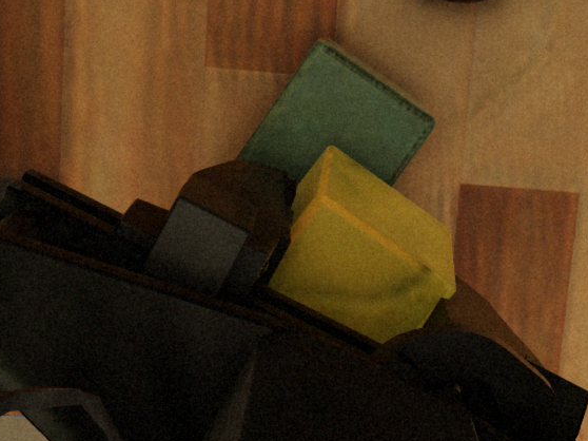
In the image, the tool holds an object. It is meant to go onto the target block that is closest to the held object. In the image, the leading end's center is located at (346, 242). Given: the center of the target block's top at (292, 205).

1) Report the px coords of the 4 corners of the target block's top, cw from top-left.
(318, 38), (439, 122), (267, 363), (147, 285)
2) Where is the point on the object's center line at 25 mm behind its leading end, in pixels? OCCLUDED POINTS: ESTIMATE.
(340, 300)
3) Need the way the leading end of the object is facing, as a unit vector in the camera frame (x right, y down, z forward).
[0.00, -0.29, 0.96]
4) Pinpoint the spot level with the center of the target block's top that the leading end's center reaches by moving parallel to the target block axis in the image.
(347, 228)
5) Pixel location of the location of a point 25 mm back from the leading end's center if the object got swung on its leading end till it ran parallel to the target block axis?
(344, 280)
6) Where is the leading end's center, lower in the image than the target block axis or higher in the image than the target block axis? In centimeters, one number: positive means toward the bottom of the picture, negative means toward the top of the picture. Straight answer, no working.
0.49
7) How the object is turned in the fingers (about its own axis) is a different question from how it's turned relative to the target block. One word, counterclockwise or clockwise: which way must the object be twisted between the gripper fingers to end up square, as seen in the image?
counterclockwise
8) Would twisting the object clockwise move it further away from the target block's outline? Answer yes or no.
Yes
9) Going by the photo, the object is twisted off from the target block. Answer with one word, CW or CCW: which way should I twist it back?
CCW
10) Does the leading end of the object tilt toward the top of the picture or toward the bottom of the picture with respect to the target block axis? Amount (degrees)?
up, 7.9°
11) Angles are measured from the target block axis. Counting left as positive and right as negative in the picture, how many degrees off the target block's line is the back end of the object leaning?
1.8°
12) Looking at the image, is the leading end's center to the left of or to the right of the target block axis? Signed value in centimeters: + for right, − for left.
1.11
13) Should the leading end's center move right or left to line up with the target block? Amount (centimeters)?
left, 1.11 cm
